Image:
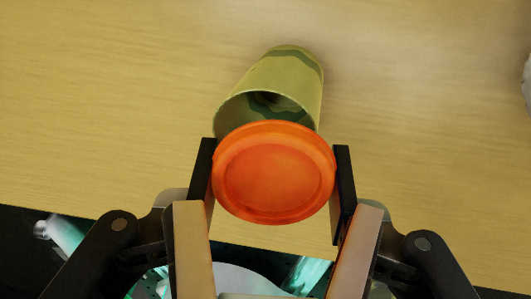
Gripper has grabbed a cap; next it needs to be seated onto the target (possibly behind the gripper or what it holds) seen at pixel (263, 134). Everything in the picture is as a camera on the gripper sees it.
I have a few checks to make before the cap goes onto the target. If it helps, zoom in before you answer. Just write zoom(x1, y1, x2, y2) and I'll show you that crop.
zoom(150, 50, 350, 250)
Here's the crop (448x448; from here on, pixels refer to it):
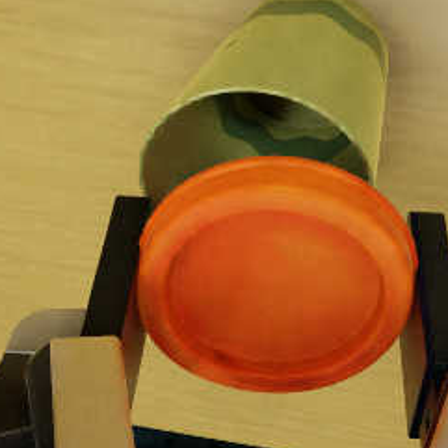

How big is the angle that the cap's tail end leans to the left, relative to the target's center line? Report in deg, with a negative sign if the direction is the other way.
-5

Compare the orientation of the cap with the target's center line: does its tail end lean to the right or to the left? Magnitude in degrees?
5° right

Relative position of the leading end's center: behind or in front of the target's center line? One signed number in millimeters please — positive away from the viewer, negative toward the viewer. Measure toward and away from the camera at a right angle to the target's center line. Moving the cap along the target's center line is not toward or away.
8.5

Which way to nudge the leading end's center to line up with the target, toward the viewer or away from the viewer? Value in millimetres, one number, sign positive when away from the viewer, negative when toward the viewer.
-8.5

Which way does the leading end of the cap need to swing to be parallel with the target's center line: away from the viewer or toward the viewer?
toward

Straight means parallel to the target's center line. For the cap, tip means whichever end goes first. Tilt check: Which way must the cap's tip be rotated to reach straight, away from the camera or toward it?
The tip must be rotated 6° toward the camera.
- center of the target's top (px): (253, 190)
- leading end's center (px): (273, 274)
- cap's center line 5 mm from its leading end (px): (271, 292)
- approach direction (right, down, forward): [0.18, -0.66, 0.73]
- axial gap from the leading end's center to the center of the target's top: 11.5 mm
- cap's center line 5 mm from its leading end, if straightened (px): (268, 293)
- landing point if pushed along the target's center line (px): (283, 232)
